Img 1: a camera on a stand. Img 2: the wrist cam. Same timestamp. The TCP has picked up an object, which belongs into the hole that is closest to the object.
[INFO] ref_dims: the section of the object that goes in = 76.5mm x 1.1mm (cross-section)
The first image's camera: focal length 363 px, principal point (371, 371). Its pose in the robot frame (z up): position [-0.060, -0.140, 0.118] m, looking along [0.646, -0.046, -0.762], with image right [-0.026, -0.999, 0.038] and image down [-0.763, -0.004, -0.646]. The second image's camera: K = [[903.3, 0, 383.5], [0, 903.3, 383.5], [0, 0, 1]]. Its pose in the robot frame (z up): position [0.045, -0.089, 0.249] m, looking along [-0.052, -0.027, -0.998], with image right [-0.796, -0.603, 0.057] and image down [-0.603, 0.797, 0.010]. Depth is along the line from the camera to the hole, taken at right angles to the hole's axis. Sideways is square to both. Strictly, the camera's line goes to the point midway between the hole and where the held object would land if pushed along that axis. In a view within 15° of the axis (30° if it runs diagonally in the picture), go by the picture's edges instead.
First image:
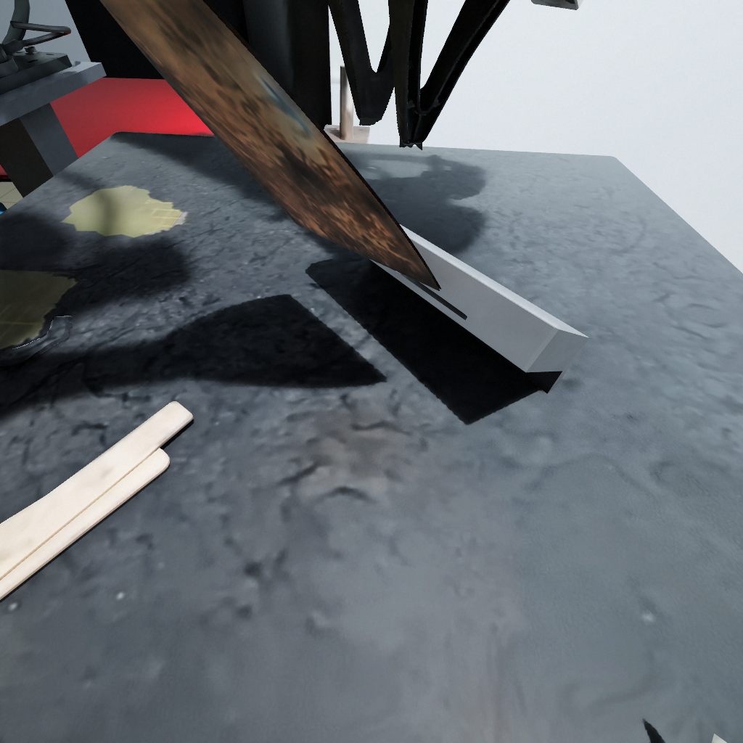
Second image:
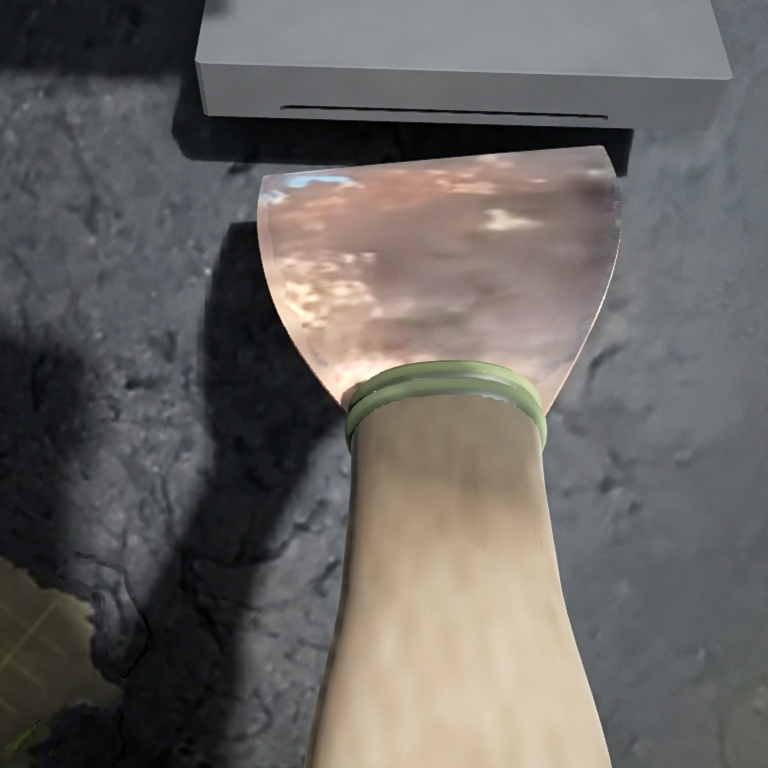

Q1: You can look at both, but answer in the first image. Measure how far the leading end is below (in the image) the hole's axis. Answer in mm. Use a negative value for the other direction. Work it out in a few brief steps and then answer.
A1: Leading end at (358, 252), hole at (392, 265)
Gap along the axis ≈ 15.7 mm
Pushed straight in, it lands at (386, 262)
Its miss has a component of 1.3 px toward the top of the picture
Scale that way ≈ 2.69 px/mm
Offset = 1.3 / 2.69 = 0.5 mm
Answer: -0.5
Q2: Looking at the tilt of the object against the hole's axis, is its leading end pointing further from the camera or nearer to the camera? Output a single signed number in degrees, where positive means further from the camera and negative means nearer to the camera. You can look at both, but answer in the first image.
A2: 2
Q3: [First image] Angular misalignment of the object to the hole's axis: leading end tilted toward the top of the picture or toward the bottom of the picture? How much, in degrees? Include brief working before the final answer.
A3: Leading end at (358, 252)
50 mm back along its center line: (255, 133)
If it were straight, that would be at (223, 206)
The difference has a component of 80.7 px toward the top of the picture
At about 4.36 px/mm, that's 80.7 / 4.36 = 18.5 mm
Its rear end leans asin(18.5 / 50) = 22° that way, so its leading end points toward the bottom of the picture
Answer: Down, 22 degrees
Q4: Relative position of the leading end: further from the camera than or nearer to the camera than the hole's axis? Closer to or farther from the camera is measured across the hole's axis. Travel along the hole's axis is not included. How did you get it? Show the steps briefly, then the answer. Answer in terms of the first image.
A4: The first image: leading end at (358, 252), hole at (392, 265)
The second image: leading end at (431, 160), hole at (444, 112)
Let g be the gap along the axis, d the offset away from the first image's camera, and s the offset downward in the first image
s ≈ -0.5 mm
In the first image it looks 12.8 mm out along the axis: 0.65 g + 0.76 d = 12.8
In the second image it looks -3.5 mm across the axis (right is positive): -1.0 d + 0.09 s = -3.5
Solving: g = 15.7 mm, d = 3.5 mm
Answer: Further
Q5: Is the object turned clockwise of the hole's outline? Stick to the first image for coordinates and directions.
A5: No.
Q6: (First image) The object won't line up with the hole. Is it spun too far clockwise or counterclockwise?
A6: It's spun 8° too far counterclockwise.
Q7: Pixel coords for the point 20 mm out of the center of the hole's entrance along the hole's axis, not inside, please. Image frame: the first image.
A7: (356, 253)
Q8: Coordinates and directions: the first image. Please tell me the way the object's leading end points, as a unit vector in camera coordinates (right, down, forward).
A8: [0.47, 0.31, 0.83]
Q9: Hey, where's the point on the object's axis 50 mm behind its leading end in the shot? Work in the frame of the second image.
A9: (433, 267)
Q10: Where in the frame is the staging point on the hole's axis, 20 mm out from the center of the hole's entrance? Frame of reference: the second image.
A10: (447, 174)
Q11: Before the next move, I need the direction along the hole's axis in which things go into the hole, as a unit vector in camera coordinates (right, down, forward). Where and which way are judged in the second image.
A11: [0.01, -0.85, 0.53]
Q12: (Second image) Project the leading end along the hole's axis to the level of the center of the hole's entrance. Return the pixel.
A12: (429, 112)
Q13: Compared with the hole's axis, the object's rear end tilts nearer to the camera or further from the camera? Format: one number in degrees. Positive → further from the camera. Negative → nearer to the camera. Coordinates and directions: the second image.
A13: -22
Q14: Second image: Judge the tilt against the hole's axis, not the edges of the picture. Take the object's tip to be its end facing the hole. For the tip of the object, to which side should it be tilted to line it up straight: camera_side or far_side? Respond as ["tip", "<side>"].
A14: ["tip", "camera_side"]
